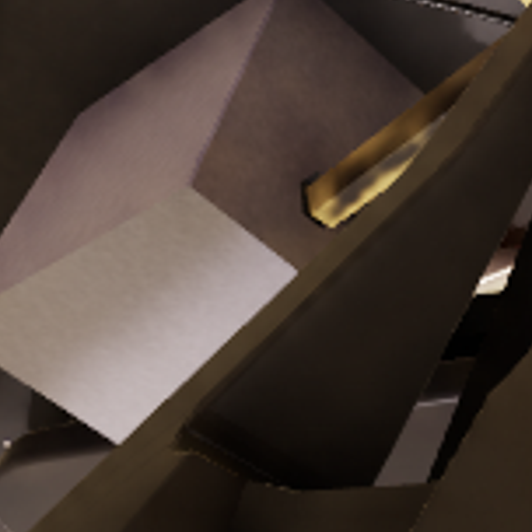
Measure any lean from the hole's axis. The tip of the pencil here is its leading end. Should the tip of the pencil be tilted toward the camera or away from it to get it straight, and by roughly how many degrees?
Toward the camera, 3°

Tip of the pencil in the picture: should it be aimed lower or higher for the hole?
higher

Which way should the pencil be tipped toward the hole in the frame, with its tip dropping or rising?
rising

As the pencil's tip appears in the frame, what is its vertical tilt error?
Tip tilted down
